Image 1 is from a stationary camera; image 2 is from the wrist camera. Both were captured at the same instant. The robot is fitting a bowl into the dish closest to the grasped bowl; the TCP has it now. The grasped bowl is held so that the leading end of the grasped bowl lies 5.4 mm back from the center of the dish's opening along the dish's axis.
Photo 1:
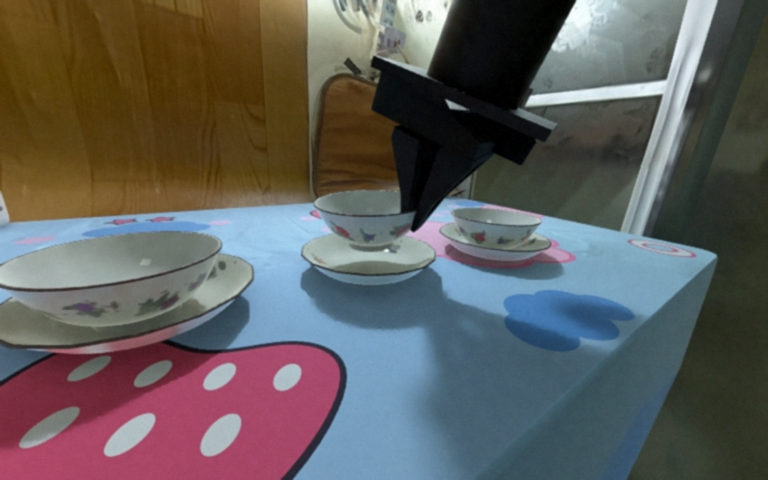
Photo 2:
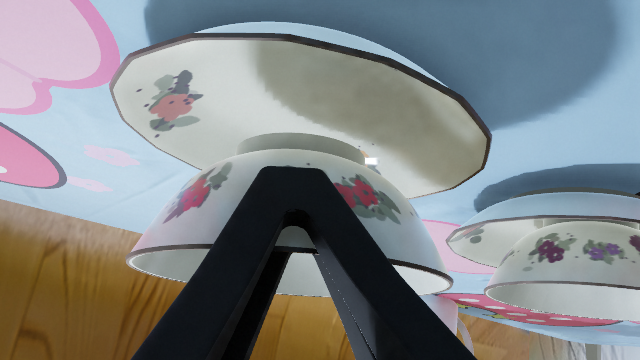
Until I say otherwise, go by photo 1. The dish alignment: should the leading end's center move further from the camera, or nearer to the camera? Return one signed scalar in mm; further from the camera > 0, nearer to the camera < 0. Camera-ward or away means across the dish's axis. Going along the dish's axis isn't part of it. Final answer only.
2
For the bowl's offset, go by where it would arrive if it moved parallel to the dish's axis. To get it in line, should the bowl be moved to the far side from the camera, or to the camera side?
To the far side from the camera, 2 mm.
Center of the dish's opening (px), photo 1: [369, 248]
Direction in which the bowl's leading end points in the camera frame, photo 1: [0.00, 0.94, 0.35]
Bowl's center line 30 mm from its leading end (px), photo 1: [370, 208]
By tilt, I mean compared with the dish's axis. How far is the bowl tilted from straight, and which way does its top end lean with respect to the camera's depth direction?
4 degrees, top end toward the camera
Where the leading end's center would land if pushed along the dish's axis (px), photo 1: [371, 248]
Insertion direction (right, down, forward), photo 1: [-0.04, 0.96, 0.29]
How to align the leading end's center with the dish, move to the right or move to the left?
Left
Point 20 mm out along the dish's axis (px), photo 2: [289, 204]
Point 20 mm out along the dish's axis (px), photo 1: [370, 225]
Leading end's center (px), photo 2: [300, 158]
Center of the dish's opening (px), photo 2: [299, 144]
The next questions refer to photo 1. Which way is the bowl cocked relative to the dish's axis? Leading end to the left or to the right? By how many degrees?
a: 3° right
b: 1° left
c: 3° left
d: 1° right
a
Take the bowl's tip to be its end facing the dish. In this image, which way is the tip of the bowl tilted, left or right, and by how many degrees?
Right, 3 degrees
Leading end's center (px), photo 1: [371, 242]
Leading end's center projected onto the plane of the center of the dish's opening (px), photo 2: [303, 142]
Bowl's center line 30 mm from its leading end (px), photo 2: [292, 254]
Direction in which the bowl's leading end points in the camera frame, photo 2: [0.06, -0.95, 0.31]
